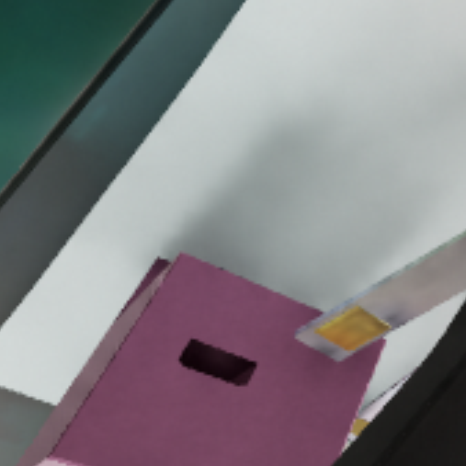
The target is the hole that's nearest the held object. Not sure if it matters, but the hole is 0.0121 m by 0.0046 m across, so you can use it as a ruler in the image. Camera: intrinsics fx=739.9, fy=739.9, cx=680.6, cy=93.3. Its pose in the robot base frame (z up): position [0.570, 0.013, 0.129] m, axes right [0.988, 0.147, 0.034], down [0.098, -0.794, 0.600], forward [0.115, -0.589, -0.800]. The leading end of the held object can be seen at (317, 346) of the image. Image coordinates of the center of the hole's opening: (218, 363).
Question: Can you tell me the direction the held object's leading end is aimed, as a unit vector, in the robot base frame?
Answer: [-0.75, -0.66, 0.07]

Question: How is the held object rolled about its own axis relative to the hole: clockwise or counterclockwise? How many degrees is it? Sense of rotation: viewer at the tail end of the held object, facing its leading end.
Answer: 0 degrees

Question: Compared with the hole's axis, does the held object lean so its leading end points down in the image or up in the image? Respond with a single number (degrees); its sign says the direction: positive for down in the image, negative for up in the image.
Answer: 14

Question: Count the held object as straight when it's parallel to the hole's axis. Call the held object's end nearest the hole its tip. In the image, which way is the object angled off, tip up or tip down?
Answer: Tip down

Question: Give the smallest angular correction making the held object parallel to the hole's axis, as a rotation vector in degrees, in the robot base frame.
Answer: [12, -12, 12]

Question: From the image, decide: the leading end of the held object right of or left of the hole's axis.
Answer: Right

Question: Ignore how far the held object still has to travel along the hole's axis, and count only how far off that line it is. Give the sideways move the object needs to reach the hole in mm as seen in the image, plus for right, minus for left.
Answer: -8 mm

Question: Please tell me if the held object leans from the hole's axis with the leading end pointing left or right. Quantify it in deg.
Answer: Left, 15 degrees

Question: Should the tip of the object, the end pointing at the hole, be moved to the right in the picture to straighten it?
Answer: Yes

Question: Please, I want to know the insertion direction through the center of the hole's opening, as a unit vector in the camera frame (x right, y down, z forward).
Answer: [-0.69, 0.44, 0.58]

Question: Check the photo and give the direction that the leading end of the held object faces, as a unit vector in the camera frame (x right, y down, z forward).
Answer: [-0.83, 0.49, 0.25]

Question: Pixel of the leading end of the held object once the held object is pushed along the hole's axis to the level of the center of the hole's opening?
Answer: (263, 378)
